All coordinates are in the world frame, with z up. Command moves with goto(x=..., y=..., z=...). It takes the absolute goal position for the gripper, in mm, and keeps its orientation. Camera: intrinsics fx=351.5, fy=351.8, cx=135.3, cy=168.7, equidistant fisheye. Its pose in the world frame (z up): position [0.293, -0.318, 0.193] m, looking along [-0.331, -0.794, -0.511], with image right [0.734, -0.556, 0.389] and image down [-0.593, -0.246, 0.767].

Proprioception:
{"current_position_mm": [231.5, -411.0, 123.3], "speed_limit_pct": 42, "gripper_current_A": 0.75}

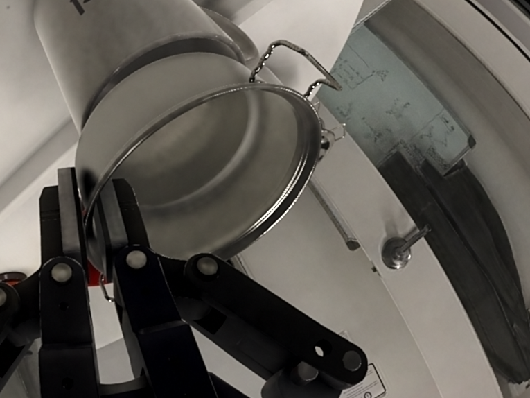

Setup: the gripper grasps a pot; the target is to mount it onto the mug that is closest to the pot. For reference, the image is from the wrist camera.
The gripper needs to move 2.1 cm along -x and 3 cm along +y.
goto(x=210.5, y=-381.0, z=123.3)
